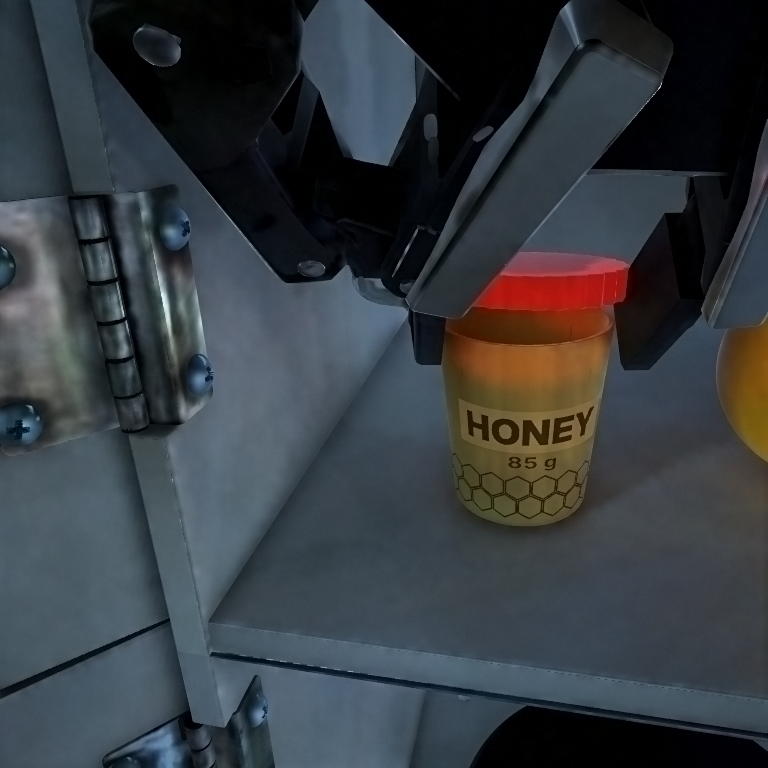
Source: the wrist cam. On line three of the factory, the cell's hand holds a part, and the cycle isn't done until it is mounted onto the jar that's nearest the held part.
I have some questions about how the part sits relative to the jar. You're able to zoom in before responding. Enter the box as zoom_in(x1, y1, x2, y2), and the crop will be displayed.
zoom_in(370, 140, 680, 450)
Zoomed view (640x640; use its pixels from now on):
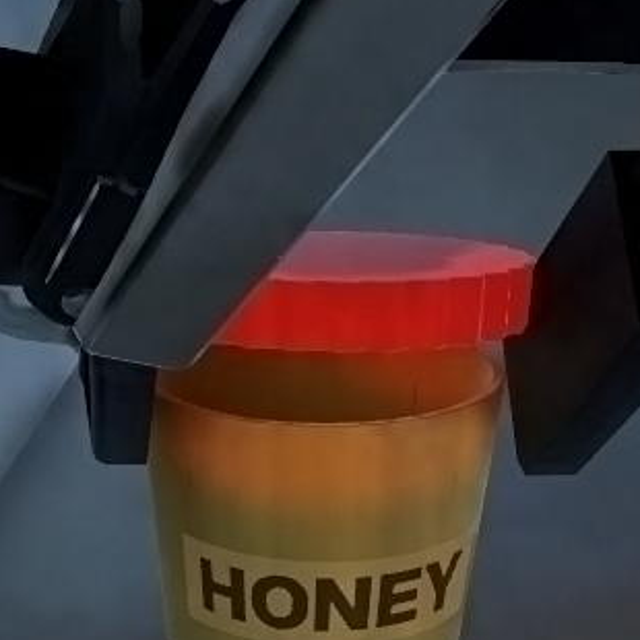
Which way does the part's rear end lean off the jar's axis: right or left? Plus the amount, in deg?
Right, 1°
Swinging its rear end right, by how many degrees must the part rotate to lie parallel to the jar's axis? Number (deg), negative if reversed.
-1
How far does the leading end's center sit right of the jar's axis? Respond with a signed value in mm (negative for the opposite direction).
0.3
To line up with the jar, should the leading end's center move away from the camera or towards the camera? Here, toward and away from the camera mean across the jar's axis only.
Towards
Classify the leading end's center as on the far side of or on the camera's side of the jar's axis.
Far side
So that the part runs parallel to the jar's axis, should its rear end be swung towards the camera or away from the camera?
Towards
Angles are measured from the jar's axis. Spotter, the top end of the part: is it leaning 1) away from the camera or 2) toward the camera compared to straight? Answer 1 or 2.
1
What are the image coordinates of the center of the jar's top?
[317, 364]
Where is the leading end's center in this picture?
[321, 314]
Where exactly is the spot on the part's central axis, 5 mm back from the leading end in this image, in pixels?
[323, 274]
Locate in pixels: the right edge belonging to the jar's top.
[506, 367]
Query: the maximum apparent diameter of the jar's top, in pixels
368 px
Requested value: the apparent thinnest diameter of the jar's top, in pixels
110 px
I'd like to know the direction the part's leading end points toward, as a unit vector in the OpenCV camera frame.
[0.01, 0.95, 0.30]
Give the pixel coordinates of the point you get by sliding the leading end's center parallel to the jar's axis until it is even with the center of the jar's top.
[320, 358]
